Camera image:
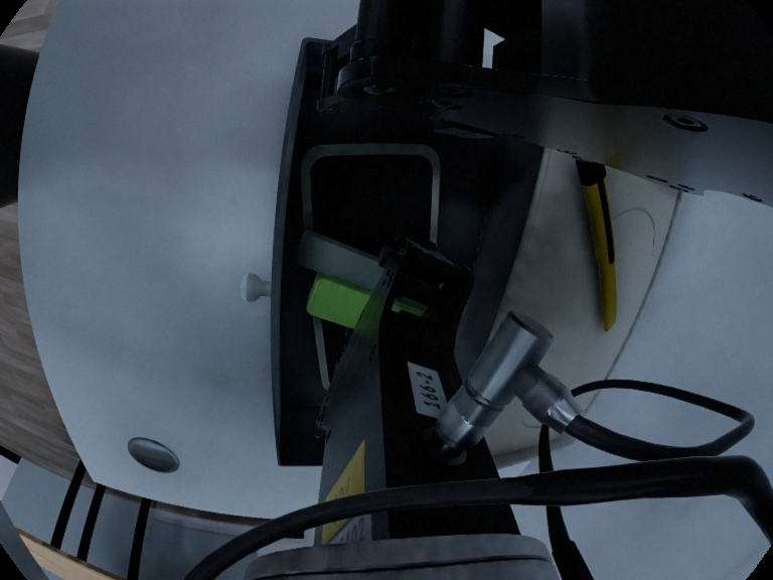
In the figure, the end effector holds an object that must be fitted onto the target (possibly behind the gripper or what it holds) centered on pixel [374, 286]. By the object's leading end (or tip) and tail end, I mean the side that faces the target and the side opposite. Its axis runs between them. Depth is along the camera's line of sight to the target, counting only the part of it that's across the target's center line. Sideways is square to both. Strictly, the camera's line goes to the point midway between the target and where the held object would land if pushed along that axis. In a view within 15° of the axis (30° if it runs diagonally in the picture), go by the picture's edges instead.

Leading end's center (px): (378, 293)
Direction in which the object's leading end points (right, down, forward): [-0.15, -0.40, 0.90]
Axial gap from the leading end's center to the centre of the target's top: 7 mm
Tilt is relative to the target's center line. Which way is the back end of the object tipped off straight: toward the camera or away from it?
The back end is tipped toward the camera.
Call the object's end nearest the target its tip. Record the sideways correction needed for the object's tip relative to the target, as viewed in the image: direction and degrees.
Left, 4°
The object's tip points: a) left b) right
b
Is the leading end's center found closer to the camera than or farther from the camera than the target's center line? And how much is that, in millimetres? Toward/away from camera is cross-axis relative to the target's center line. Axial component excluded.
Farther, 1 mm
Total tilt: 5°
